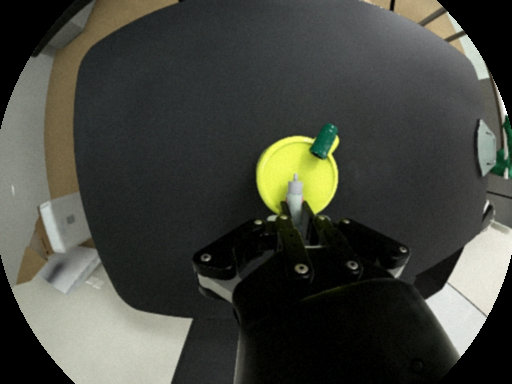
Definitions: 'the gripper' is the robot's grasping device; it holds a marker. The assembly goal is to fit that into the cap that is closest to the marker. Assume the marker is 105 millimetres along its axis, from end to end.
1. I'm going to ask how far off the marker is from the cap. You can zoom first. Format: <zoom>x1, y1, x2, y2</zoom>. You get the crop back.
<zoom>240, 120, 350, 230</zoom>
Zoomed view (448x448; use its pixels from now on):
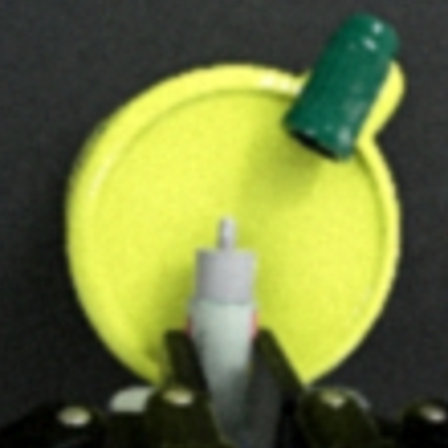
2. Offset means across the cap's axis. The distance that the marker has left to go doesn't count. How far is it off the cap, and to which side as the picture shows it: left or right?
8.8 mm to the left
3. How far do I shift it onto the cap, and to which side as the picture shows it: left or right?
8.8 mm to the right
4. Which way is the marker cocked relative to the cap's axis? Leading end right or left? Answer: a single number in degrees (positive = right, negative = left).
-27
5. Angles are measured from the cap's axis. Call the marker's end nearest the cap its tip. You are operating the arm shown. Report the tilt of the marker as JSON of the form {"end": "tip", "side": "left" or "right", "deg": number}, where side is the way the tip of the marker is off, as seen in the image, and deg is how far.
{"end": "tip", "side": "left", "deg": 27}
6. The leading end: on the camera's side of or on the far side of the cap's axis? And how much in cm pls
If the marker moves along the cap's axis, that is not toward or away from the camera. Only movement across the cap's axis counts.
Hard to tell from this view: probably between 0.90 cm to the camera's side and 1.50 cm to the far side. A closer look or another angle would help.
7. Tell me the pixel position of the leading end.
[227, 216]
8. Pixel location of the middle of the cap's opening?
[312, 144]
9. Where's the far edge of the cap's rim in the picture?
[309, 148]
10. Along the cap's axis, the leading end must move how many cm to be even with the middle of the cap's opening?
2.46 cm
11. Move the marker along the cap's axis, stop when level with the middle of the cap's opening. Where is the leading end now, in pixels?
[280, 122]
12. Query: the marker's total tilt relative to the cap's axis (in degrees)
28°
